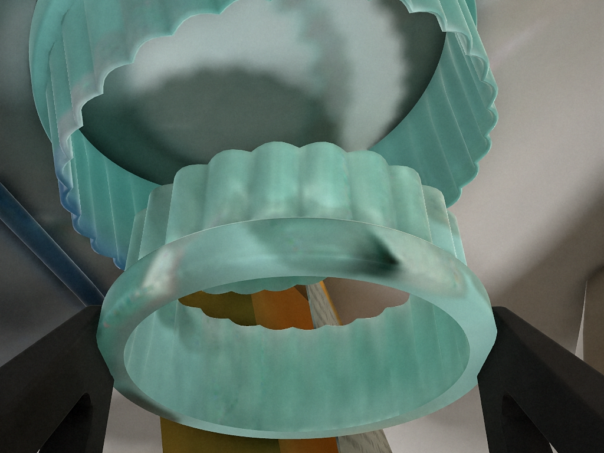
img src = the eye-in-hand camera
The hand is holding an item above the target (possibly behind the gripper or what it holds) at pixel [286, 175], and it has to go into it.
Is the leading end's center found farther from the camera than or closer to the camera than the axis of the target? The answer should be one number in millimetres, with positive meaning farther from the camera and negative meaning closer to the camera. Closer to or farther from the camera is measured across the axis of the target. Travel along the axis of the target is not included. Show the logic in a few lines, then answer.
Leading end at [295, 253], target at [286, 175]
Gap along the axis ≈ 9.3 mm
Pushed straight in, it lands at [286, 216]
Its miss has a component of 40.0 px farther from the camera
Scale that way ≈ 3.3 px/mm
Offset = 40.0 / 3.3 = 12.1 mm
So: 12.1
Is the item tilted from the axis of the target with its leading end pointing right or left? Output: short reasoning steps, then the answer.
Leading end at [295, 253]
20 mm back along its center line: [296, 347]
If it were straight, that would be at [317, 344]
The difference has a component of 21.0 px left
At about 5.71 px/mm, that's 21.0 / 5.71 = 3.7 mm
Its tail end leans asin(3.7 / 20) = 11° that way, so its leading end points right
So: right
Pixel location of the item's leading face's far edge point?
[315, 330]
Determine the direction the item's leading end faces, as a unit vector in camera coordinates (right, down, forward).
[-0.02, -0.80, 0.60]
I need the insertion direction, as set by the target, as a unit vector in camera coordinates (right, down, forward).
[-0.20, -0.77, 0.60]
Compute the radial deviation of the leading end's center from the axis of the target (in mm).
12.3
